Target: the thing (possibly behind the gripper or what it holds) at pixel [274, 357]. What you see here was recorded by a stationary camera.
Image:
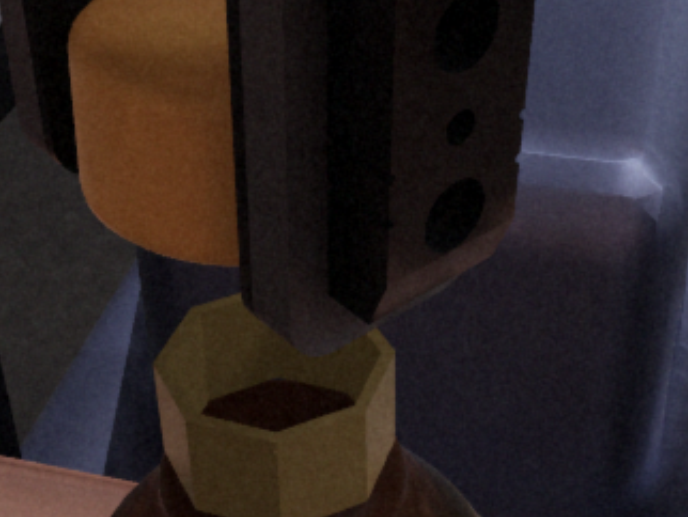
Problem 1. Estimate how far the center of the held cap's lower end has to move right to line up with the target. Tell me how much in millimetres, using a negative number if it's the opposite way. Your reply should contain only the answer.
+1.7
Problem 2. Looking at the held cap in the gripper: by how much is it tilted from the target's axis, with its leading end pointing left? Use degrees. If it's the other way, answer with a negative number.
+2.3
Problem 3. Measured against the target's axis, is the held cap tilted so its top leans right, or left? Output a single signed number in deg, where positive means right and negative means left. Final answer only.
+2.3
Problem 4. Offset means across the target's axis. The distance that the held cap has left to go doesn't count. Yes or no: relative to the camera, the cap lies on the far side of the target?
No
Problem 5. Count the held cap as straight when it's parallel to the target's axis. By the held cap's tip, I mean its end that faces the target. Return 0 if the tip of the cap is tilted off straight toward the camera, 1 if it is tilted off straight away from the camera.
0
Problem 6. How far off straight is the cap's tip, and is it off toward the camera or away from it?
1.5°, toward the camera
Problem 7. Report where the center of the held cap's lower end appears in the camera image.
[244, 178]
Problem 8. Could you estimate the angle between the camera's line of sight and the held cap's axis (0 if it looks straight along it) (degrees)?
58.3°
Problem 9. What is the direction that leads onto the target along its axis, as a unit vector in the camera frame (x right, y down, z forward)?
[0.03, 0.80, 0.60]
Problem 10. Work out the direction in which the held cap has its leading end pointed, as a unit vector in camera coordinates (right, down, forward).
[-0.01, 0.82, 0.57]
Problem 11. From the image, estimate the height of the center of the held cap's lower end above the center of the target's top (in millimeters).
23.5 mm
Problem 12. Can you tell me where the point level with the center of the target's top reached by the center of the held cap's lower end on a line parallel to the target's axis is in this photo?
[258, 364]
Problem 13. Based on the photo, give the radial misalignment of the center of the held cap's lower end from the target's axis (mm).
2.0 mm
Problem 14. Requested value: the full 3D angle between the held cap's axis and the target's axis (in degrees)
2.7°
